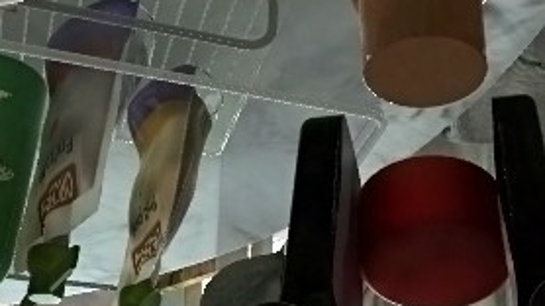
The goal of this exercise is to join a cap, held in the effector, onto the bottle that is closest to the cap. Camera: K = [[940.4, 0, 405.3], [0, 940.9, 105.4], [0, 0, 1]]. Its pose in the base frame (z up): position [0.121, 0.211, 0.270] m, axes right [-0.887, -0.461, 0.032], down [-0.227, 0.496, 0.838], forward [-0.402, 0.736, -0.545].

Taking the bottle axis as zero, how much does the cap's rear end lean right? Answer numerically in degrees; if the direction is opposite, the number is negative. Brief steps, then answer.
Leading end at [430, 206]
10 mm back along its center line: [431, 256]
If it were straight, that would be at [433, 263]
The difference has a component of 1.0 px left
At about 6.4 px/mm, that's 1.0 / 6.4 = 0.2 mm
Its rear end leans asin(0.2 / 10) = 1° that way, so its leading end points right
So: -1

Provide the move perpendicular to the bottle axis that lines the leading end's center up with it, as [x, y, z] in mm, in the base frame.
[-0.5, 0.2, 0.0]

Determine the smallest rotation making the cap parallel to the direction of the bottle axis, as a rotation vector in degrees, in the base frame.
[-10, -7, 0]

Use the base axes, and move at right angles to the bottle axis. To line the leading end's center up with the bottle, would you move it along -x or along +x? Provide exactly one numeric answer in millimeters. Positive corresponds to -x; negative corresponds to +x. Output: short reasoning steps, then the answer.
Move right ≈ 0.3 mm, along [-0.87, -0.50, 0.00]
Move to the far side ≈ 0.4 mm, along [-0.50, 0.87, 0.00]
x: 0.3 × -0.87 + 0.4 × -0.5 = -0.5 mm
So: 0.5

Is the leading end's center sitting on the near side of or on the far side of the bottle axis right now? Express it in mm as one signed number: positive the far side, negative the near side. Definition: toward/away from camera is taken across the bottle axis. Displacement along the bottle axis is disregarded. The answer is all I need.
-0.4

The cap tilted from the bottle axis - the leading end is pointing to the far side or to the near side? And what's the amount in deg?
far side, 12°

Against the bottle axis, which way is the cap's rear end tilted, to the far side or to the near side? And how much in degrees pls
near side, 12°

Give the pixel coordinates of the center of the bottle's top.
[425, 74]

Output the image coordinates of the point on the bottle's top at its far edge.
[426, 108]

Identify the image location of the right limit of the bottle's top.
[488, 70]

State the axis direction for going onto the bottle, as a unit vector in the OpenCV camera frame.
[-0.03, -0.84, 0.55]

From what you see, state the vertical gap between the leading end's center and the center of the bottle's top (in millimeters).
26.6 mm

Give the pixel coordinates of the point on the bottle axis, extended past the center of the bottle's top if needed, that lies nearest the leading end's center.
[432, 207]

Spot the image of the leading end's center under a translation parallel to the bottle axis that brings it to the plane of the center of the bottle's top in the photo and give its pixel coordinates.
[423, 72]

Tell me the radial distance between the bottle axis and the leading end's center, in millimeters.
0.5 mm
